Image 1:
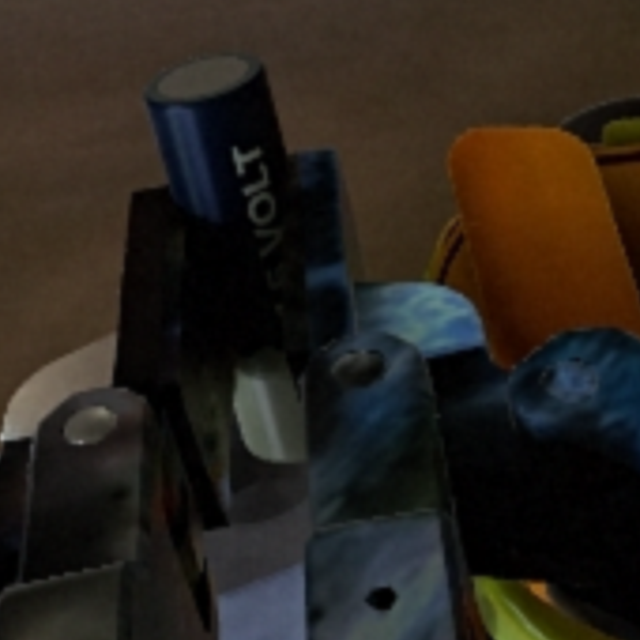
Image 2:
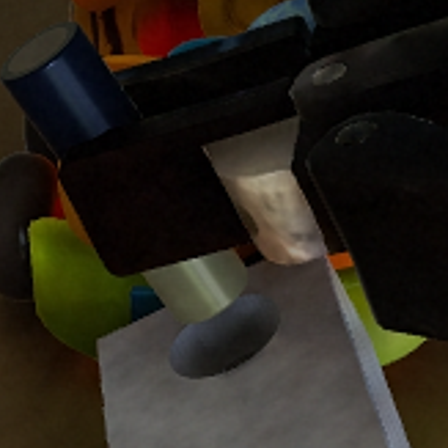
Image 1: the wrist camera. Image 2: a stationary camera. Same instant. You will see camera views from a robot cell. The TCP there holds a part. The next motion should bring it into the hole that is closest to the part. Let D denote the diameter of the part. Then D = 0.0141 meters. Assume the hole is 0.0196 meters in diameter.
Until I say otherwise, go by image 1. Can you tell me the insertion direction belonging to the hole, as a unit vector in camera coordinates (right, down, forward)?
[0.22, 0.82, 0.53]
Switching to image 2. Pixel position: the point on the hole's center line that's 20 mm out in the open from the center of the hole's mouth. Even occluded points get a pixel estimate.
(167, 238)
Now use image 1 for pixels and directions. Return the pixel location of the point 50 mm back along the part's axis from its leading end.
(203, 79)
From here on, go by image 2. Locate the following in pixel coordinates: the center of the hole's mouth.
(224, 335)
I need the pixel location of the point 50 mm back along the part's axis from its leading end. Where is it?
(39, 52)
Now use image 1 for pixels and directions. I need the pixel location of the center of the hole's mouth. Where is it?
(252, 468)
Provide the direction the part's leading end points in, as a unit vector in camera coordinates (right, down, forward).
[0.23, 0.86, 0.45]
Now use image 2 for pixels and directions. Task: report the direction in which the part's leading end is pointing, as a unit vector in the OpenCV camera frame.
[0.50, 0.69, 0.52]
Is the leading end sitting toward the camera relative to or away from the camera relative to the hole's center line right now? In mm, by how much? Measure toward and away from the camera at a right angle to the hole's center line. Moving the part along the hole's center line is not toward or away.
away, 6.9 mm
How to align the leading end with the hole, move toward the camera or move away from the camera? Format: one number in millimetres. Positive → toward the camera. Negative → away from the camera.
6.9
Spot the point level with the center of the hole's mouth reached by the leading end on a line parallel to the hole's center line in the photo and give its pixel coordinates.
(222, 311)
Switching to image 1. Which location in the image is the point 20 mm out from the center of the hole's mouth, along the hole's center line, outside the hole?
(215, 346)
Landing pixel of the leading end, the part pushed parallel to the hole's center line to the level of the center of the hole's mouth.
(305, 451)
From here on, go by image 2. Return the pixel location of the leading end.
(215, 299)
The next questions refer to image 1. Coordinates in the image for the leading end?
(301, 436)
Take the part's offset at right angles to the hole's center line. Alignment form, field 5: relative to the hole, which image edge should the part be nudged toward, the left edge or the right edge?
Left edge
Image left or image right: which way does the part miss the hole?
Image right
